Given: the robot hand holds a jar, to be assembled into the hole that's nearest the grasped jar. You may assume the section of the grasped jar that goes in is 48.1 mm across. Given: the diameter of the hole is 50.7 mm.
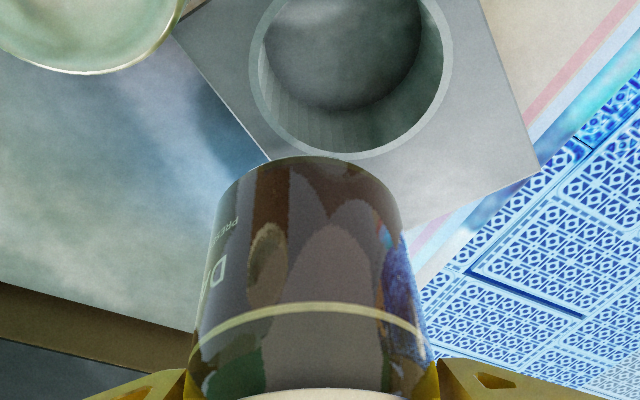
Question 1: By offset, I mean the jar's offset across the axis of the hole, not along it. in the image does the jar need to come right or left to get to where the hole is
right
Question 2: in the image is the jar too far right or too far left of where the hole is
too far left
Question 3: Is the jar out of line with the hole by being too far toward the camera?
No
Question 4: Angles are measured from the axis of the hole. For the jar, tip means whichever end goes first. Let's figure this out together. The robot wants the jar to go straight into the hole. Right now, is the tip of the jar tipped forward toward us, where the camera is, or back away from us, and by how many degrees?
Forward toward us, 6 degrees.
